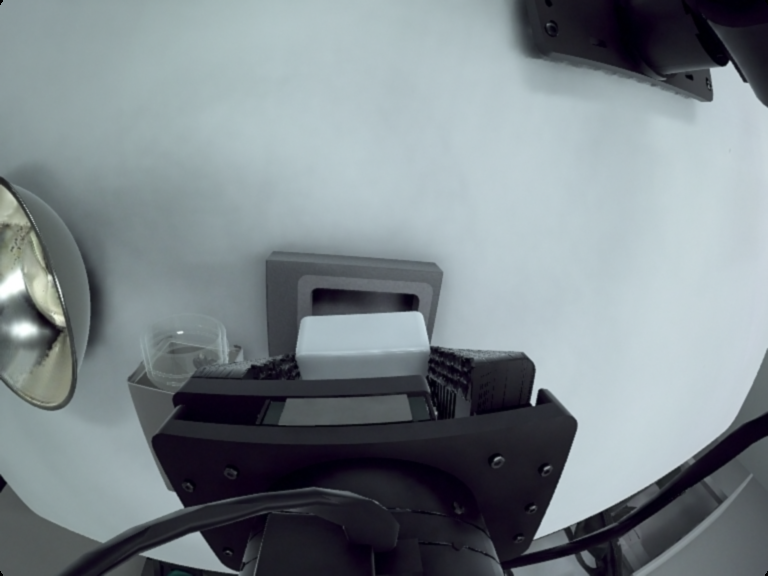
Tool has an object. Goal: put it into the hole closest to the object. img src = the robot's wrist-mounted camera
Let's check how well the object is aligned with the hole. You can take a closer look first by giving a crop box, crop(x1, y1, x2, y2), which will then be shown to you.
crop(220, 250, 460, 490)
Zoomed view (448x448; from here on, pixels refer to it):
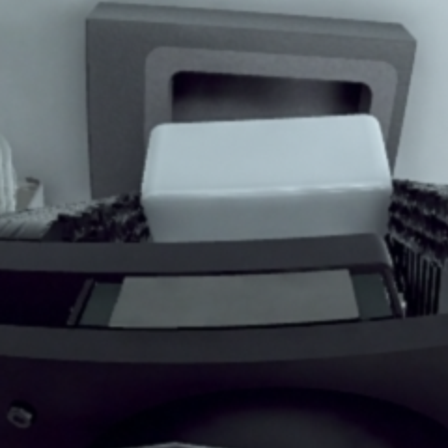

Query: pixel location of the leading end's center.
(269, 195)

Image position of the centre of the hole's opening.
(264, 167)

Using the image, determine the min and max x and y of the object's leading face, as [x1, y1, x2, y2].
[148, 112, 380, 257]

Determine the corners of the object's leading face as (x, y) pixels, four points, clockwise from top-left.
(148, 123), (380, 112), (365, 248), (182, 257)

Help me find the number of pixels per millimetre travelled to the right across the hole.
3.3

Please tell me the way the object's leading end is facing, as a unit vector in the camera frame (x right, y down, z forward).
[-0.07, -0.61, 0.79]

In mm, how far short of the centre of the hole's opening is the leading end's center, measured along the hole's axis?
14.5 mm

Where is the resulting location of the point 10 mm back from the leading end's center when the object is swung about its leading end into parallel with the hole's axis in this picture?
(271, 214)

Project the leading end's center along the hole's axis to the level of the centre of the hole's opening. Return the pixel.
(266, 170)

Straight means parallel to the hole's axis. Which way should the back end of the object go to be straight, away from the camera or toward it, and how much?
Toward the camera, 17.6 degrees.

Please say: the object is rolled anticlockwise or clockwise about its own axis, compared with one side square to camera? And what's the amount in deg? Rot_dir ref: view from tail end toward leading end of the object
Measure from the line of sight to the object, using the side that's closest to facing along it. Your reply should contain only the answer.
anticlockwise, 1.6°

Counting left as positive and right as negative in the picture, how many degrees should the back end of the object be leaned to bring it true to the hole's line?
-2.9°

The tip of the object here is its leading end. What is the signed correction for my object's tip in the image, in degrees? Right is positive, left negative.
-2.9°

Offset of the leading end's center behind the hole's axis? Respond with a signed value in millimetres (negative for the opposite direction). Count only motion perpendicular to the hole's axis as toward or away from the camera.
1.0

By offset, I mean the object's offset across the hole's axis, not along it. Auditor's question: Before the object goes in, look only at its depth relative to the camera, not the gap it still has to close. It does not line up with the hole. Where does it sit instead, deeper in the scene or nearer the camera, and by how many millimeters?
Deeper in the scene, 1.0 mm

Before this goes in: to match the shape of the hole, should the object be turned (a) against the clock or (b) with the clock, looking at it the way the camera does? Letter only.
b

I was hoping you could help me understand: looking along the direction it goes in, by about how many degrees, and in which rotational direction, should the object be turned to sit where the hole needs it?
8.1° clockwise

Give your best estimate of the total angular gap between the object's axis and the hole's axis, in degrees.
17.8°
